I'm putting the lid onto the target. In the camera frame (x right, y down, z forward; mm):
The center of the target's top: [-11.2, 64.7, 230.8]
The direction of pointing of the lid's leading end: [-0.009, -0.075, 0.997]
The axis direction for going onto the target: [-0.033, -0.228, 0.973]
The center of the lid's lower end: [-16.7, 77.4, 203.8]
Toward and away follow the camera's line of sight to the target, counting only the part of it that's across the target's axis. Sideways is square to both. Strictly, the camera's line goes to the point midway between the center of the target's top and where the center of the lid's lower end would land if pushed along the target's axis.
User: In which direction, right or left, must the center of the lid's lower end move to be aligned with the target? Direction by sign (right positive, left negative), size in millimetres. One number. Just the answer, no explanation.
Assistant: 6.0
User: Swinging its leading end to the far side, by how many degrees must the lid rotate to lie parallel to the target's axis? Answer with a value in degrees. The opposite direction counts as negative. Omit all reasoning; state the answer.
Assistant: -9
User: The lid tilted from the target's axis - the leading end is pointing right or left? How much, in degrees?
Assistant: 2° right
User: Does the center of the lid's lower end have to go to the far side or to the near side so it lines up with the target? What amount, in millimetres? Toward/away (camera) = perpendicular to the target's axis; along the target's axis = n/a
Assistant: 6.7 mm to the near side
